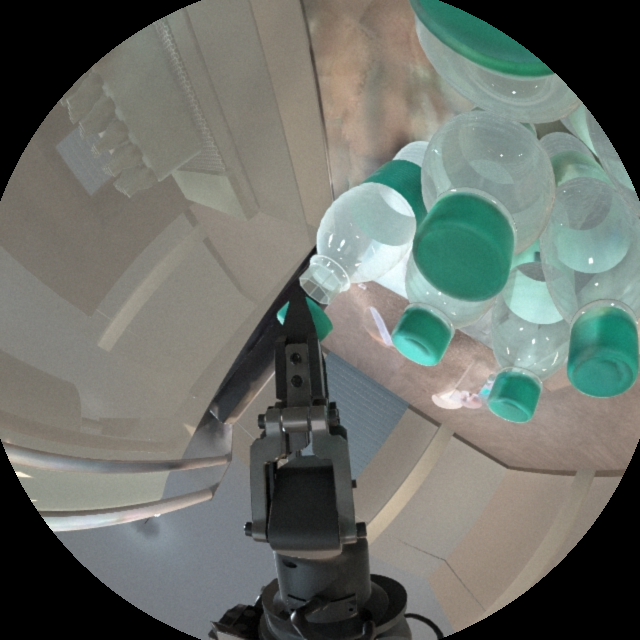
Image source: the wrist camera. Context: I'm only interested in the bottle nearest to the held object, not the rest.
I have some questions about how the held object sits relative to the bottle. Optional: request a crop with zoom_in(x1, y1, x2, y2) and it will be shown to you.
zoom_in(270, 260, 370, 360)
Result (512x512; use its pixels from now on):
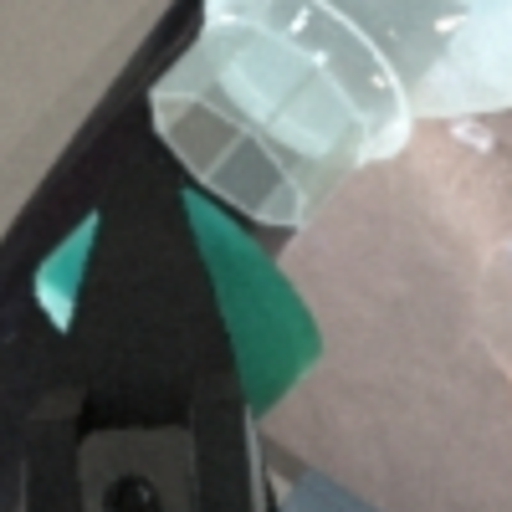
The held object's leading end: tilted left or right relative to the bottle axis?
right
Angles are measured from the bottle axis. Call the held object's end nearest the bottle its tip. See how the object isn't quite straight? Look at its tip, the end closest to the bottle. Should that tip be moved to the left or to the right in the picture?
Left
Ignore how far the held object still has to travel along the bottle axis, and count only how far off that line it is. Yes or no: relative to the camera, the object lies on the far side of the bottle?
No
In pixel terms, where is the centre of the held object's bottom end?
(226, 267)
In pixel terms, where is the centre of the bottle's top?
(227, 160)
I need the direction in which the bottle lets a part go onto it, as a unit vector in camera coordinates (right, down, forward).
[0.60, -0.75, 0.28]
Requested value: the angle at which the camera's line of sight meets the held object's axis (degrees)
74
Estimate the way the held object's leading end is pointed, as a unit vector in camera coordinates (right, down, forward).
[0.67, -0.69, 0.27]
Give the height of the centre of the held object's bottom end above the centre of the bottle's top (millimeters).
12
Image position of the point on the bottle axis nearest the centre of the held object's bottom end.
(167, 229)
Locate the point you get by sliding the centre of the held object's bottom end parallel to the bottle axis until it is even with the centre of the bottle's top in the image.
(286, 196)
